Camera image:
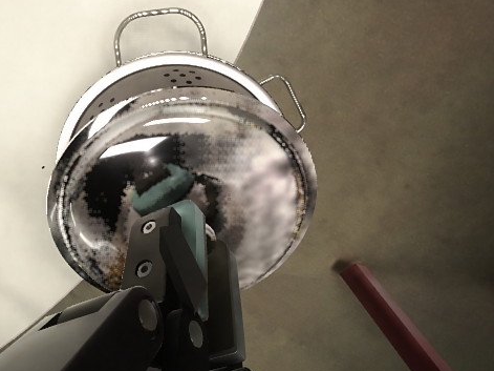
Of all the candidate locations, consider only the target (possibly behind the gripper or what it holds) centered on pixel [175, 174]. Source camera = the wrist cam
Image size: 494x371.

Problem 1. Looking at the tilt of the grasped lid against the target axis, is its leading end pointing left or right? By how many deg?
left, 3 deg
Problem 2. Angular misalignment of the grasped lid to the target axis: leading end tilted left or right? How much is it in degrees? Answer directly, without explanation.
left, 3 deg
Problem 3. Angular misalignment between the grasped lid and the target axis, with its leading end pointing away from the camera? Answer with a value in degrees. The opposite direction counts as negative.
-13
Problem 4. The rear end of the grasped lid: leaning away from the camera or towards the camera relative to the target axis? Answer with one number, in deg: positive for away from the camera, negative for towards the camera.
13
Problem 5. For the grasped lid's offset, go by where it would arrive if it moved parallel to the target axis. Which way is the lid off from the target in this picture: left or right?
right
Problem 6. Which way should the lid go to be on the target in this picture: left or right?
left
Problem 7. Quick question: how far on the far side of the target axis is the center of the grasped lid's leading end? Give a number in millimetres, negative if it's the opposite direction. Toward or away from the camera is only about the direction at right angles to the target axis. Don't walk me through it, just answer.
4.6
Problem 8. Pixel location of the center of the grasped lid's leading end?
(183, 209)
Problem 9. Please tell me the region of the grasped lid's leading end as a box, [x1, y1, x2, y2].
[46, 84, 315, 304]
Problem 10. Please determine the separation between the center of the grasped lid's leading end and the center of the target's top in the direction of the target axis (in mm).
23.6 mm
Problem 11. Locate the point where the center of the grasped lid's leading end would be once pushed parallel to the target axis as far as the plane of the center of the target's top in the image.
(180, 184)
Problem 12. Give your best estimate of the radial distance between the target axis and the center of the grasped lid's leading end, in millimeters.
4.9 mm
